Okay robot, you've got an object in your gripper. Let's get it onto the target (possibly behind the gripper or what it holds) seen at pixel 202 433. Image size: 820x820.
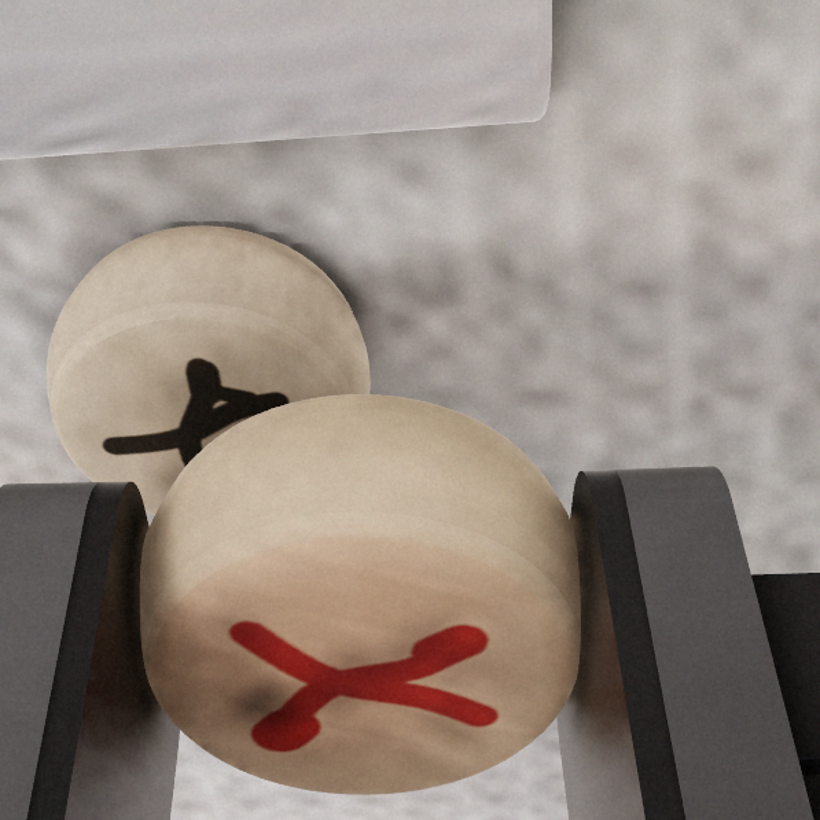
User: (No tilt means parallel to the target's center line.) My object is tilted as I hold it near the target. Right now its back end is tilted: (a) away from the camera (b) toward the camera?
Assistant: b

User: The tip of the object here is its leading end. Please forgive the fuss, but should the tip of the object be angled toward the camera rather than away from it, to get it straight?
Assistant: Yes

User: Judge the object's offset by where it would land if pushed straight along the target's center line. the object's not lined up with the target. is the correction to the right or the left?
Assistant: to the left

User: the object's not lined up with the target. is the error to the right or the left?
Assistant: to the right

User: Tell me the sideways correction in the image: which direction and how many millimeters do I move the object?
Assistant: Left, 11 mm

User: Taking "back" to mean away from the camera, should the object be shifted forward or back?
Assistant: back
